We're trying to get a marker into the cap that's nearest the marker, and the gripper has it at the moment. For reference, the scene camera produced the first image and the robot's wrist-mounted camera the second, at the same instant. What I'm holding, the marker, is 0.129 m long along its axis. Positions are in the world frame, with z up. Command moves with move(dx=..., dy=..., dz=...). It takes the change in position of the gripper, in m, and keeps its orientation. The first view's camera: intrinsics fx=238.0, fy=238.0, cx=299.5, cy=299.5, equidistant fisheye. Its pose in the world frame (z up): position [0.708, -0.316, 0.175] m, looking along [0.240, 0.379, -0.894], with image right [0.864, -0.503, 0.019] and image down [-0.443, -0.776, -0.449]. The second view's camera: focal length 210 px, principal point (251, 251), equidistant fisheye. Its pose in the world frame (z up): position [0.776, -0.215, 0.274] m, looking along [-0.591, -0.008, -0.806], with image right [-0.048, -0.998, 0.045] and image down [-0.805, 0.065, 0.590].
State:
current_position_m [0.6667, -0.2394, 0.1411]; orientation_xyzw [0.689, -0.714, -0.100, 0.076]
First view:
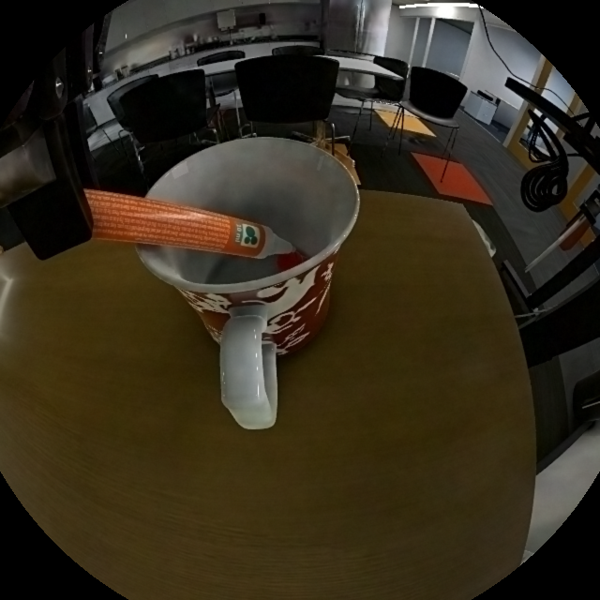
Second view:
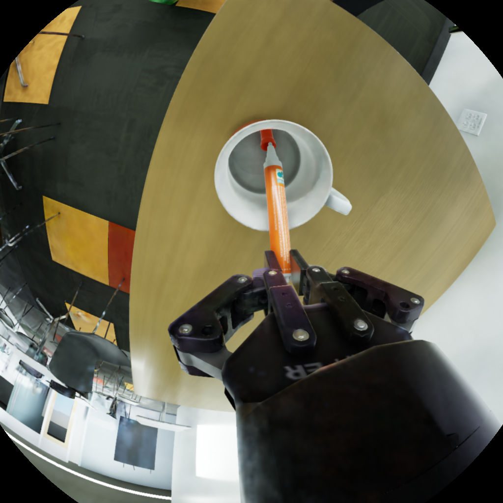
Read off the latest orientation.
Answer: [0.689, -0.714, -0.100, 0.076]
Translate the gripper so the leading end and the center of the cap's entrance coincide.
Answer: move(dx=-0.0047, dy=0.0006, dz=-0.0082)
